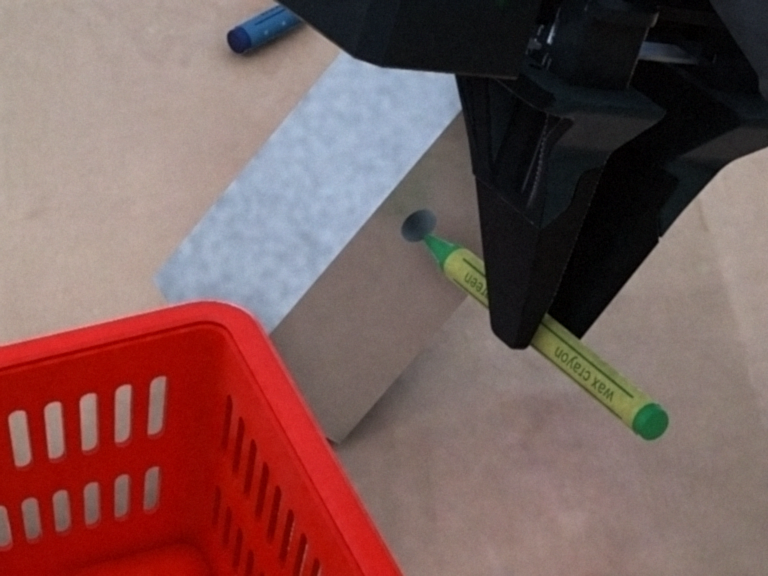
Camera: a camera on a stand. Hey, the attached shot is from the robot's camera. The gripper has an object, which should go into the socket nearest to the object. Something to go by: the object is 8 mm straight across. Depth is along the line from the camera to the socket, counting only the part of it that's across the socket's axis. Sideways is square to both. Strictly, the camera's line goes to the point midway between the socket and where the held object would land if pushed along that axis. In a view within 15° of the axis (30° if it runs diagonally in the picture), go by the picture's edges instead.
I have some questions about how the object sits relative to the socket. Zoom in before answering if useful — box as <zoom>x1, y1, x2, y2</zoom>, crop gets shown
<zoom>320, 170, 490, 340</zoom>
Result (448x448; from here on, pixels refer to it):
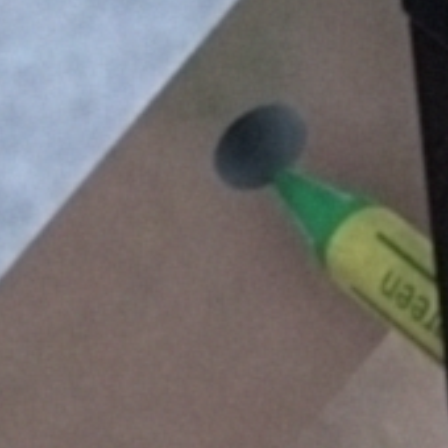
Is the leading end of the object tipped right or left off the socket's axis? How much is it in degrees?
Left, 8.4°
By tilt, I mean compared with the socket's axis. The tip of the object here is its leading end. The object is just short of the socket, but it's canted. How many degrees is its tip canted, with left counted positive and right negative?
+8.4°
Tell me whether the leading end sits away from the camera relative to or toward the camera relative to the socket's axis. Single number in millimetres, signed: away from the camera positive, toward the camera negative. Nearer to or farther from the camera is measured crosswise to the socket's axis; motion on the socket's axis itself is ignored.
+1.6
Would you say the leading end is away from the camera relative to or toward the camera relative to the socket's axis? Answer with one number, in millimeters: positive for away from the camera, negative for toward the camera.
+1.6
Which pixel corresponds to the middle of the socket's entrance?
(260, 147)
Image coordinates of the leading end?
(280, 178)
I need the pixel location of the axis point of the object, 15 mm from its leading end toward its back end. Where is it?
(370, 252)
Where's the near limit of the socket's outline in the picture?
(237, 118)
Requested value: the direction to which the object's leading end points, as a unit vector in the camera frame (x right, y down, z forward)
[-0.52, -0.45, 0.73]
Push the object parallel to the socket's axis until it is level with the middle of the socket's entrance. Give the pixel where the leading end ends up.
(265, 159)
